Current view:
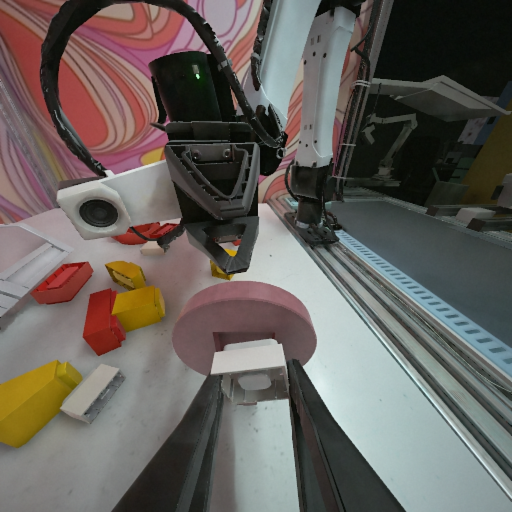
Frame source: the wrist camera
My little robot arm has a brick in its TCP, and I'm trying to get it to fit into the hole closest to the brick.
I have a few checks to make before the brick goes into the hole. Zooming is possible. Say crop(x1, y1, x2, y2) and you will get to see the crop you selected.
crop(180, 270, 320, 410)
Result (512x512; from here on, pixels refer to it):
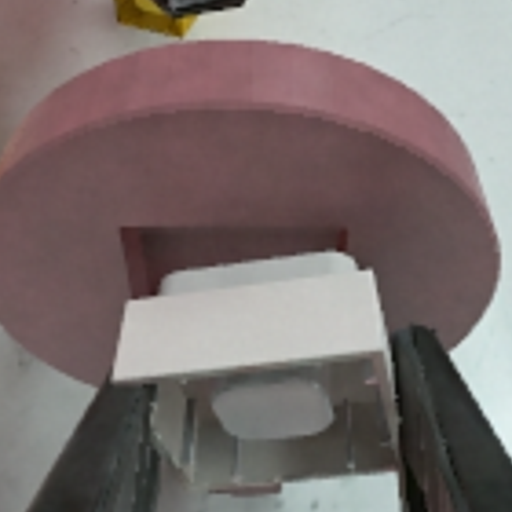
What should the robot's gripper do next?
Turn the brick 12.3 degrees clockwise, as seen from its back end. Move the brick 5.5 mm to the left and 4.5 mm further from the camera. Then slide it straight in.
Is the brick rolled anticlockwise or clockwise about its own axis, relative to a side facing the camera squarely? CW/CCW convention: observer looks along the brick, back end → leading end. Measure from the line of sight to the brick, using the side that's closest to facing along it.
Anticlockwise
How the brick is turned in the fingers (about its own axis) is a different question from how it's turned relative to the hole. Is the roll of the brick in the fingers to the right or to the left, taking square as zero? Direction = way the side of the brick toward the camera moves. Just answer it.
Left
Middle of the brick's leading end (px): (272, 315)
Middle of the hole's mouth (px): (236, 293)
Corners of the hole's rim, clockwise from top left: (118, 226), (349, 228), (335, 348), (141, 347)
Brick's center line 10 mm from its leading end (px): (272, 392)
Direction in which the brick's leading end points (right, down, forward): [-0.01, -0.52, 0.86]
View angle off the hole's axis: 60.0 degrees
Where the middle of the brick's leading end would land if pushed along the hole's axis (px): (272, 276)
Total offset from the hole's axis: 7.1 mm
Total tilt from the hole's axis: 0.7 degrees
